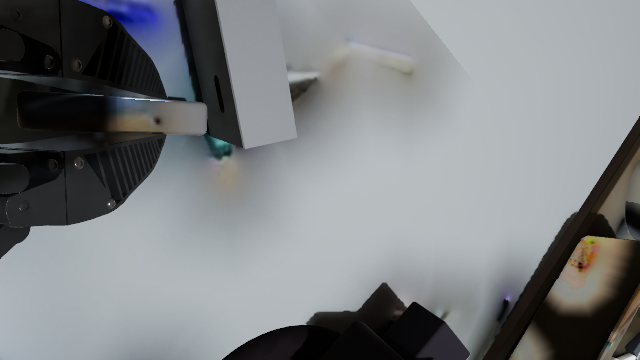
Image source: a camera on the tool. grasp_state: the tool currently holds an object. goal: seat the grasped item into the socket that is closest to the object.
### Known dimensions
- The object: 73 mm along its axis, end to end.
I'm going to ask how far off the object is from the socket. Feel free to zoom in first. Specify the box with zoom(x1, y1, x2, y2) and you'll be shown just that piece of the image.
zoom(40, 10, 260, 230)
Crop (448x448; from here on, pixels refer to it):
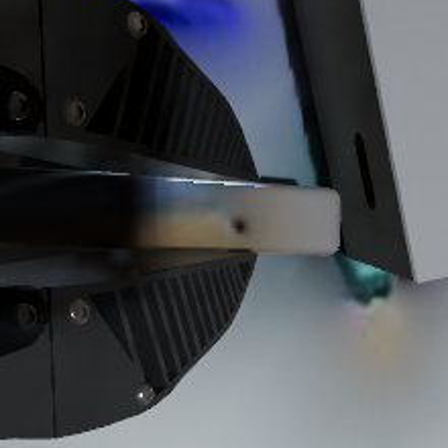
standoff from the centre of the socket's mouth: 0.0071 m
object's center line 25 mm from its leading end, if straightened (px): (226, 242)

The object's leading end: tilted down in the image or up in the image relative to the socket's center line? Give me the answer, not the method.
down

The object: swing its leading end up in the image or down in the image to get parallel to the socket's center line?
up
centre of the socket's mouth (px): (364, 172)
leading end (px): (339, 222)
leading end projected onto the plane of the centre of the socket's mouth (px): (369, 216)

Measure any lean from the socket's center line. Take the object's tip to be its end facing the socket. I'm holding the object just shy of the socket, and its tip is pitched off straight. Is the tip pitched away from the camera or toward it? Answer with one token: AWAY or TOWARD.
AWAY

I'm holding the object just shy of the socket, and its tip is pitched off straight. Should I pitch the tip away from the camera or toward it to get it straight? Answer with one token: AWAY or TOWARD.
TOWARD

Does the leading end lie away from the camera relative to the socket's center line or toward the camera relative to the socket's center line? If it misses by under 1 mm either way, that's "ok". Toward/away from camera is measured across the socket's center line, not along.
away

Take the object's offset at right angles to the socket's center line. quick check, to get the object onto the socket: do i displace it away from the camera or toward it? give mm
toward the camera, 5.6 mm
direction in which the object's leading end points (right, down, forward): [0.86, -0.03, 0.51]
